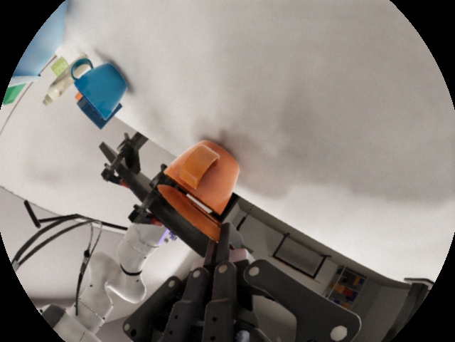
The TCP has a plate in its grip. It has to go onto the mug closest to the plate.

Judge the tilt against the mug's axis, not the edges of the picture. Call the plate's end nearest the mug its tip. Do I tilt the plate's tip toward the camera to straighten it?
No.
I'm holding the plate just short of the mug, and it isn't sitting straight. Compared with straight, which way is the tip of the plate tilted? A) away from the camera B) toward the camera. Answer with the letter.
B
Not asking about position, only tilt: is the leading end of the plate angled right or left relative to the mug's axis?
Right
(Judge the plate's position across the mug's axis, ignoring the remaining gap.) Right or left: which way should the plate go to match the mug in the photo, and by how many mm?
Left, 18.1 mm
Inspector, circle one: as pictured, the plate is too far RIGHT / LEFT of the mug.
Right
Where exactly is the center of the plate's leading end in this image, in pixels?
(204, 211)
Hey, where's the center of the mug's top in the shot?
(191, 194)
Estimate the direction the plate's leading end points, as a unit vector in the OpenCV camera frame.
[0.61, -0.75, 0.23]
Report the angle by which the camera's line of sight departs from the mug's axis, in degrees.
88
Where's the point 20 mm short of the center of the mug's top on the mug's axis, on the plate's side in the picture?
(176, 213)
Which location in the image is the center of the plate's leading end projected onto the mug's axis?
(187, 198)
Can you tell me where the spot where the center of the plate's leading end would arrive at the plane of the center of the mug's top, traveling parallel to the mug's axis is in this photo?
(207, 207)
